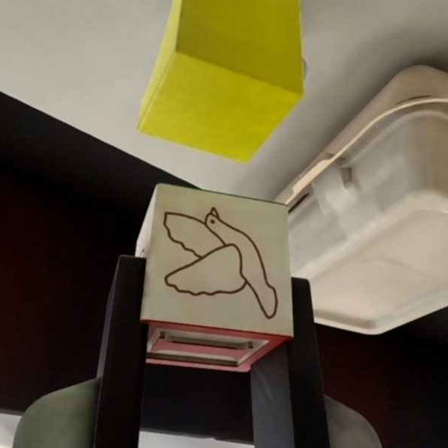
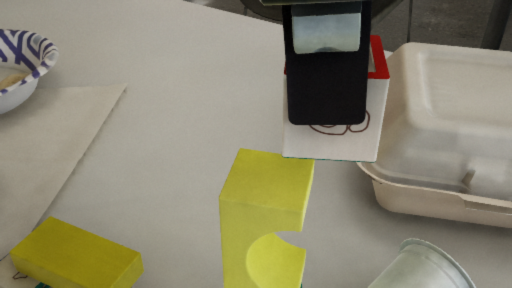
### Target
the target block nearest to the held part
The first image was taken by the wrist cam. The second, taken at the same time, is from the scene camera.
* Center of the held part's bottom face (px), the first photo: (207, 224)
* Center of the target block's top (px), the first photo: (215, 115)
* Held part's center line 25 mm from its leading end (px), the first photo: (202, 327)
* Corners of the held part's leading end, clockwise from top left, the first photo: (157, 181), (289, 204), (247, 257), (136, 241)
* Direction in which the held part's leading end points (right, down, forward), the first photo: [0.02, -0.84, 0.54]
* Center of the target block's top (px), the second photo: (268, 176)
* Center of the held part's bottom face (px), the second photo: (327, 133)
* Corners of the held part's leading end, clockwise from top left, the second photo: (286, 108), (368, 112), (376, 163), (281, 157)
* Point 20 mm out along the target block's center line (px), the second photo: (270, 130)
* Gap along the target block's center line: 17.3 mm
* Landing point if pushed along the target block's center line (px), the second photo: (323, 172)
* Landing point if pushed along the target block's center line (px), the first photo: (211, 164)
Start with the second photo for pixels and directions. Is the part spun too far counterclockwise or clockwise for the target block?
Counterclockwise
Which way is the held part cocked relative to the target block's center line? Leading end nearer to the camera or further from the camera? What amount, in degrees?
0°
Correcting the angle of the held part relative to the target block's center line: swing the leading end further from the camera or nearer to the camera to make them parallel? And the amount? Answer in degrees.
0°
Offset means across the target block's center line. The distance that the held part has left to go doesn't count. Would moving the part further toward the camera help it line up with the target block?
Yes
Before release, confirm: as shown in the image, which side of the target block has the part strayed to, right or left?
Right
